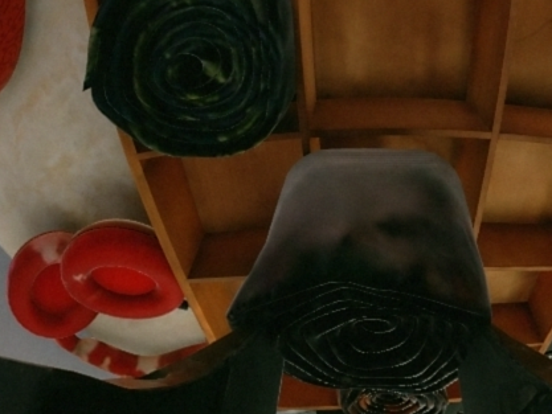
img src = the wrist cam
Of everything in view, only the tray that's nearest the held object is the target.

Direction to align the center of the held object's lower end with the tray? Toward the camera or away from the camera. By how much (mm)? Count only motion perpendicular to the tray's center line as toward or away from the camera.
away, 3 mm
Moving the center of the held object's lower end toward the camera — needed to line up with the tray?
no
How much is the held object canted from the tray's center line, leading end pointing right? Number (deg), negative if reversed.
5
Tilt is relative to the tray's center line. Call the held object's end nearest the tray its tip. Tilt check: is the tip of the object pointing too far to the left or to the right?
right
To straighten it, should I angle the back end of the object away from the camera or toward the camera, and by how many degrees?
Toward the camera, 5 degrees
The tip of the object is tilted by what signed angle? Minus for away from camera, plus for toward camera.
+5°
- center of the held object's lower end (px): [371, 221]
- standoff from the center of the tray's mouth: 10 mm
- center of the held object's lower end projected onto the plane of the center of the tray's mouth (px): [370, 209]
